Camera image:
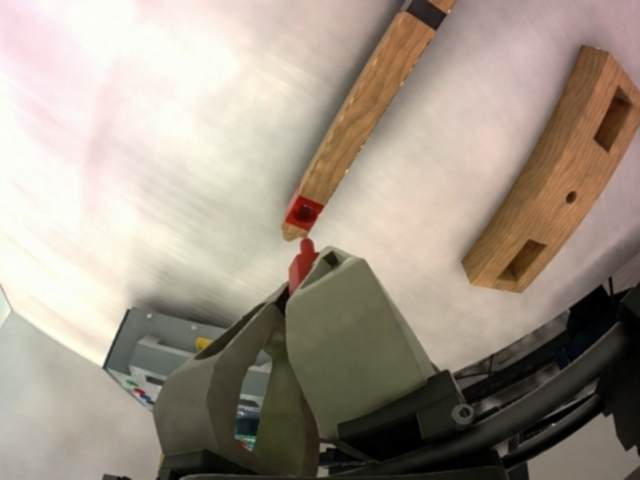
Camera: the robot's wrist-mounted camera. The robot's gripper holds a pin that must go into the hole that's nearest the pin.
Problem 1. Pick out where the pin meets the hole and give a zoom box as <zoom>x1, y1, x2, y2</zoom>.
<zoom>270, 180, 380, 290</zoom>
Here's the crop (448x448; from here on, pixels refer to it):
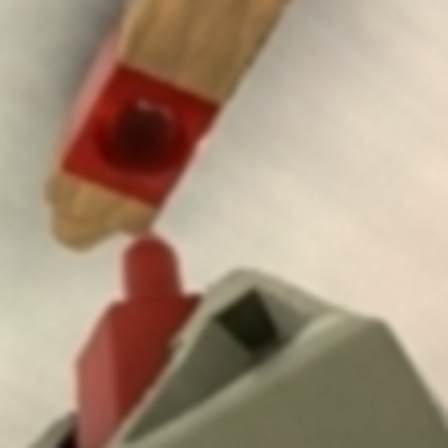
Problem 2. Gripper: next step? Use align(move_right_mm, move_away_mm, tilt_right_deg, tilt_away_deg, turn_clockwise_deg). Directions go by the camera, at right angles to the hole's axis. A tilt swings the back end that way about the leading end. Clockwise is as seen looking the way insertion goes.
align(-2.2, -1.6, -7, 7, 0)
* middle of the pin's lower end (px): (146, 240)
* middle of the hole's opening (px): (140, 139)
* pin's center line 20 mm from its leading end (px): (159, 342)
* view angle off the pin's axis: 34 deg
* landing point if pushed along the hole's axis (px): (155, 150)
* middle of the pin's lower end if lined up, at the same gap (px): (130, 228)
